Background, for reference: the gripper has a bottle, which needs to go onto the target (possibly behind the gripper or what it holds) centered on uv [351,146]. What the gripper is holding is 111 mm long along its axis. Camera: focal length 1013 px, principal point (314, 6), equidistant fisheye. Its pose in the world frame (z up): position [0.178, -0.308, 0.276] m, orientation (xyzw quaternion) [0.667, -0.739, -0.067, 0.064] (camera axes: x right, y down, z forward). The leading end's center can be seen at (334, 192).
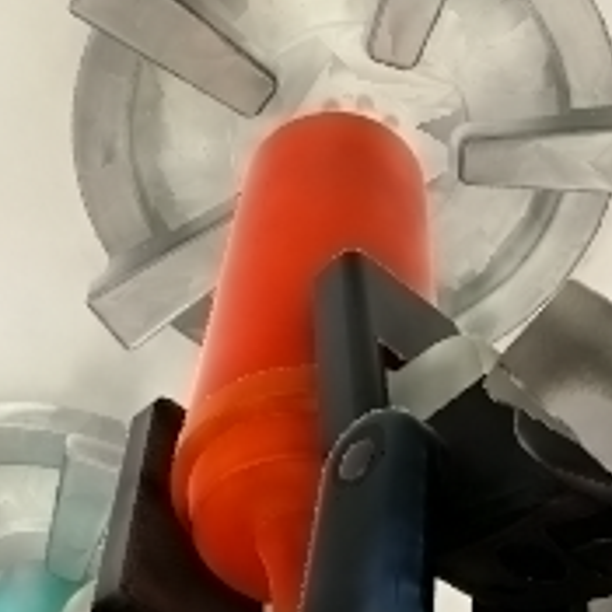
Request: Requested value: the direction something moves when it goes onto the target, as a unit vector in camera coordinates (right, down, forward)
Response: [-0.01, -0.18, 0.98]
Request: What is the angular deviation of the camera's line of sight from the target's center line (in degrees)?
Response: 19
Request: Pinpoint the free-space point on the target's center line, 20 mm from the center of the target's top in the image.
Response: (355, 176)
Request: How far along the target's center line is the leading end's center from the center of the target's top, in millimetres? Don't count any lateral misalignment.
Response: Can't tell exactly from this far: probably 24 to 48 mm. A closer look would settle it.
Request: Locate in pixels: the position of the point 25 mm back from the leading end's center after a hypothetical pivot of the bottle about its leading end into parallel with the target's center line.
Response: (337, 244)
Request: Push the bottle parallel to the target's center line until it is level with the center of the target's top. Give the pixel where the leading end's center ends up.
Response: (330, 136)
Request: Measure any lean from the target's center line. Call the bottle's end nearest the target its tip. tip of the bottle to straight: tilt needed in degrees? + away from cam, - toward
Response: +6°
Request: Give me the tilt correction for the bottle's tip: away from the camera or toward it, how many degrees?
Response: Away from the camera, 6°
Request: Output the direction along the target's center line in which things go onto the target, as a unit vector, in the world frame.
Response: [0.00, 0.00, -1.00]
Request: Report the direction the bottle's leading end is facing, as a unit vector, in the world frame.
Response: [0.10, -0.05, -0.99]
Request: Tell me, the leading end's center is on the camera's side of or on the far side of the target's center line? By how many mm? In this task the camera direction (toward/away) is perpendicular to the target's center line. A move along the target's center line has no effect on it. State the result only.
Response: 3.0 mm to the camera's side
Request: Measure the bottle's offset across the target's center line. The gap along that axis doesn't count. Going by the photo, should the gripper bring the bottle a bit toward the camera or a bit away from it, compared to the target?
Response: A bit away from the camera, 3.0 mm.
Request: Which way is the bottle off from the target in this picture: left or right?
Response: left
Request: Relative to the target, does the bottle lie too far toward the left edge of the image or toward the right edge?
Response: It lies too far toward the left edge.
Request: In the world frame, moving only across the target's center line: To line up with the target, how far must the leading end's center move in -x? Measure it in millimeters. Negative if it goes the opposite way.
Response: 3.0
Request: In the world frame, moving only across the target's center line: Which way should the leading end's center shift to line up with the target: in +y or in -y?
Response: -y
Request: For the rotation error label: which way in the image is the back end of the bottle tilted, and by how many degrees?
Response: Left, 3°
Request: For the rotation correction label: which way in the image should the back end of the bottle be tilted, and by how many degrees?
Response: Right, 3°
